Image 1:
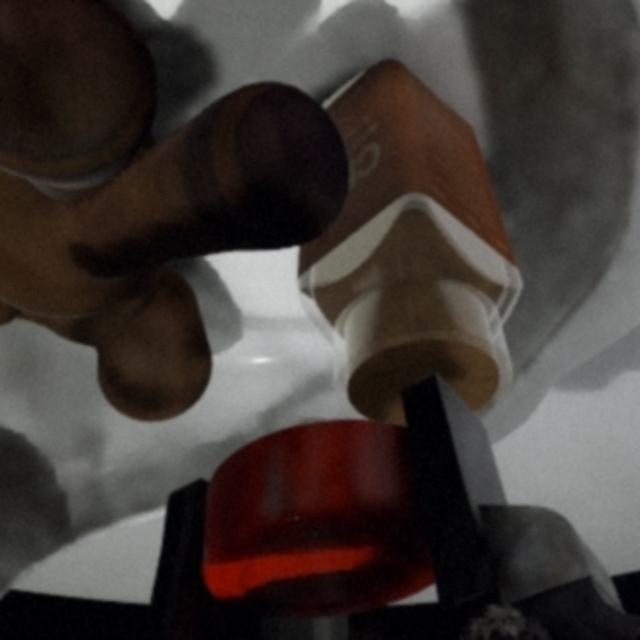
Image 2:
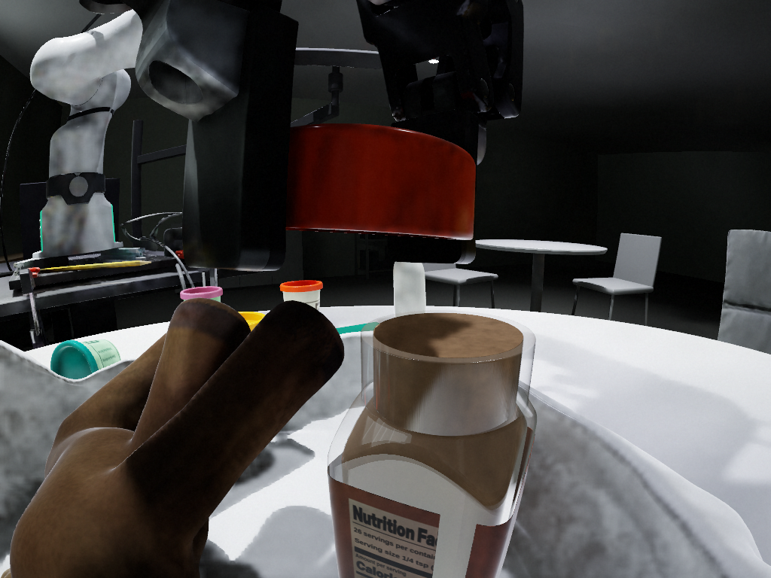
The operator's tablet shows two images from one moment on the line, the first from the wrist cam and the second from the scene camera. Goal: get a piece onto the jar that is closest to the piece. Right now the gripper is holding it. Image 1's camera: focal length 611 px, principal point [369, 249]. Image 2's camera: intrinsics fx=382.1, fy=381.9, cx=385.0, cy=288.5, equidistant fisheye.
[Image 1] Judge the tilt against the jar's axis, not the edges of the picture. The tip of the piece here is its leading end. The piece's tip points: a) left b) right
a
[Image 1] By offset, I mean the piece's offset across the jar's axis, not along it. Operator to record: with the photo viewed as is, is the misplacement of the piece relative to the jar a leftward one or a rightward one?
Leftward
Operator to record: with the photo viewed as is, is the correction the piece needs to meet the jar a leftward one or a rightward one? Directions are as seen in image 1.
Rightward
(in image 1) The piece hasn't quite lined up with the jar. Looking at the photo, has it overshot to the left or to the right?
It has overshot to the left.
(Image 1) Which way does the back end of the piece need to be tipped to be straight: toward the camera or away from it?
The back end needs to be tipped away from the camera.
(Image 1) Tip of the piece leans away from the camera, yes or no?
Yes
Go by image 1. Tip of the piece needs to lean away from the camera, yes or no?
No
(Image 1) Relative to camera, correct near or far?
Far
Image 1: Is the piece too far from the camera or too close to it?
Too close to the camera, by 1.7 mm.
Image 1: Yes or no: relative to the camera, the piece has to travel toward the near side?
No
